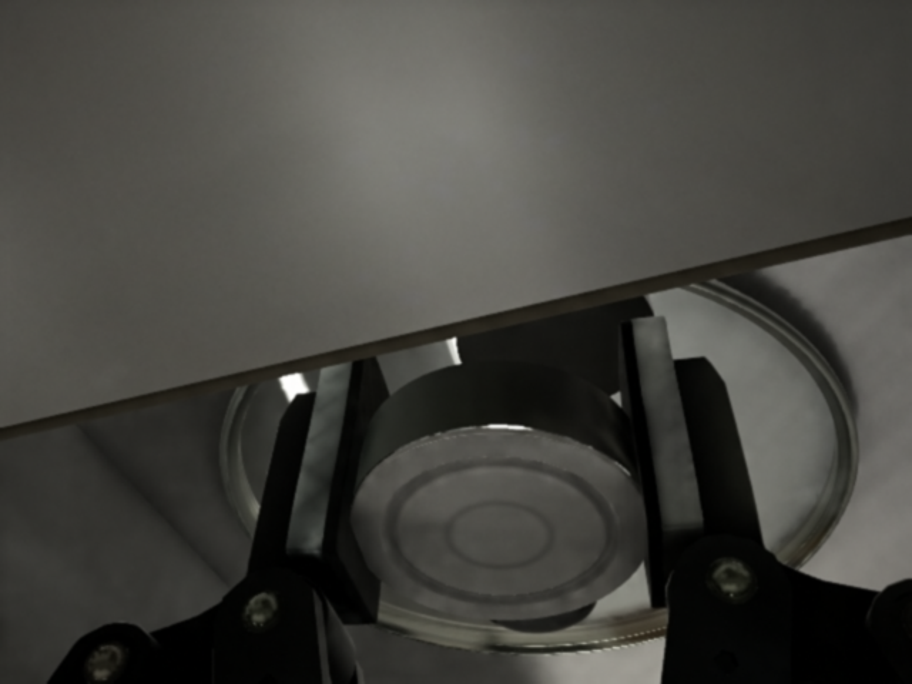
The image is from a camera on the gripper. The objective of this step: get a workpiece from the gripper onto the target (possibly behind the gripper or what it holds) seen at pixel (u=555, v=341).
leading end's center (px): (500, 464)
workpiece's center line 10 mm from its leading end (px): (499, 519)
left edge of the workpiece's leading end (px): (363, 466)
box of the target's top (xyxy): [455, 261, 657, 410]
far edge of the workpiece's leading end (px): (506, 548)
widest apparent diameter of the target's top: 202 px
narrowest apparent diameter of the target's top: 148 px
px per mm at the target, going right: 5.0
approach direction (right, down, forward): [0.04, -0.67, 0.74]
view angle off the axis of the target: 42°
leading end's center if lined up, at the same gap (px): (568, 535)
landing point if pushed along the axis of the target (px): (500, 272)
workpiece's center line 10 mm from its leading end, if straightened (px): (500, 521)
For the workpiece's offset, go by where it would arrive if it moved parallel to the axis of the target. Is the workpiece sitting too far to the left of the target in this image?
Yes
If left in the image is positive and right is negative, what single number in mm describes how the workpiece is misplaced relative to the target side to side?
+10 mm
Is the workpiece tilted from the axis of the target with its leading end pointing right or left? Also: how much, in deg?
0°
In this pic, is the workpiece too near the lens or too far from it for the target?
Too near
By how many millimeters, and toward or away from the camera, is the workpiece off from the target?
18 mm toward the camera.
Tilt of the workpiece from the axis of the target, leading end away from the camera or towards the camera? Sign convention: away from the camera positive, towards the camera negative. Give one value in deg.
2
